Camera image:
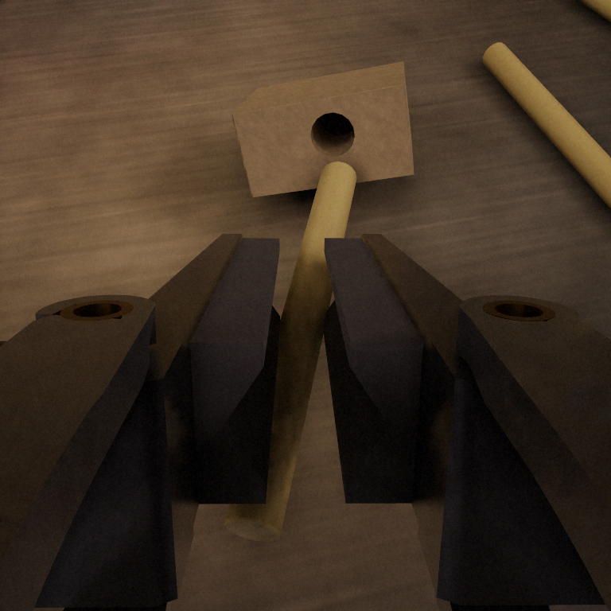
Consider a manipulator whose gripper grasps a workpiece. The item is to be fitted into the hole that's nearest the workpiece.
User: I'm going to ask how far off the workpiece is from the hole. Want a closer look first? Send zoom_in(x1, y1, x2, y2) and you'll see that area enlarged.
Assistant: zoom_in(200, 80, 450, 330)
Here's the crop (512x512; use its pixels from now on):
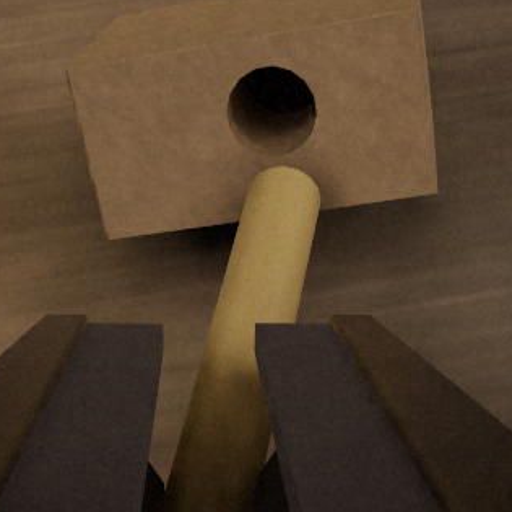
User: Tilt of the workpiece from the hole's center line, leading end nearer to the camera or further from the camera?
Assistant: Nearer
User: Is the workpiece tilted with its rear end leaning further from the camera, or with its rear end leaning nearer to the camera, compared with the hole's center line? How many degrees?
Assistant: 19.1° further
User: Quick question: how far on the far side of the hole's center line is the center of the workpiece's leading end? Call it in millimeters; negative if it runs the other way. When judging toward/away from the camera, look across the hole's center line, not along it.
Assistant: 9
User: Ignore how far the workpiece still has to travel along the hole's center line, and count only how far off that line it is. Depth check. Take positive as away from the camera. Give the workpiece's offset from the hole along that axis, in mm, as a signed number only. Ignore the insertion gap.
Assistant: +9
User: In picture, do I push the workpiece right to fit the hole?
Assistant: No
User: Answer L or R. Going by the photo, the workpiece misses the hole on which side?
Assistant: R
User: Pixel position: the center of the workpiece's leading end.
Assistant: [284, 195]
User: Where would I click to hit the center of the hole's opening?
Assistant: [271, 112]
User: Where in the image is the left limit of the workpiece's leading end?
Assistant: [249, 184]
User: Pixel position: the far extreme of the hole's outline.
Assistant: [259, 155]
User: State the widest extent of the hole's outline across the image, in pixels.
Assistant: 92
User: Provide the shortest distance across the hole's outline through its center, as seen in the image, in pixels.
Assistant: 88
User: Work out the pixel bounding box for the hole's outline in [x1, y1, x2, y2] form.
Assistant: [227, 66, 315, 156]
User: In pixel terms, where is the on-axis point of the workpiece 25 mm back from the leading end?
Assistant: [251, 330]
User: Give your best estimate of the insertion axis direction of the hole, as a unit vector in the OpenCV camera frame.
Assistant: [0.13, -0.51, 0.85]
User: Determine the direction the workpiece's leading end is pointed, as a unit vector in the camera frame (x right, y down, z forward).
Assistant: [0.19, -0.76, 0.63]
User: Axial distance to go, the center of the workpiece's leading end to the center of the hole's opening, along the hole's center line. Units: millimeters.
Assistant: 3 mm
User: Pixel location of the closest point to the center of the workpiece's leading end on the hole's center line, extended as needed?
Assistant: [269, 118]
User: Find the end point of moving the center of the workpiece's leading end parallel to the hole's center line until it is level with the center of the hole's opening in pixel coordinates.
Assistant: [286, 188]
